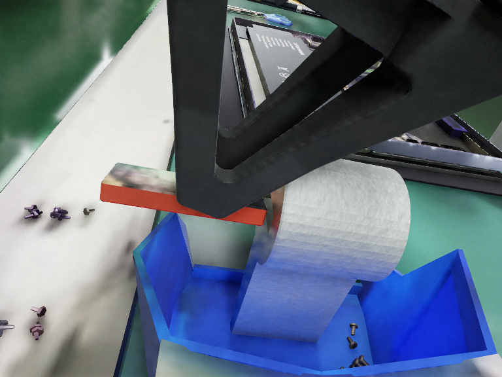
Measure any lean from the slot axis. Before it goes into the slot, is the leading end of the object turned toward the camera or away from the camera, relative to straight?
away
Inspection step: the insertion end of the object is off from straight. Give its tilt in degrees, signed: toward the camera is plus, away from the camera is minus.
-2°
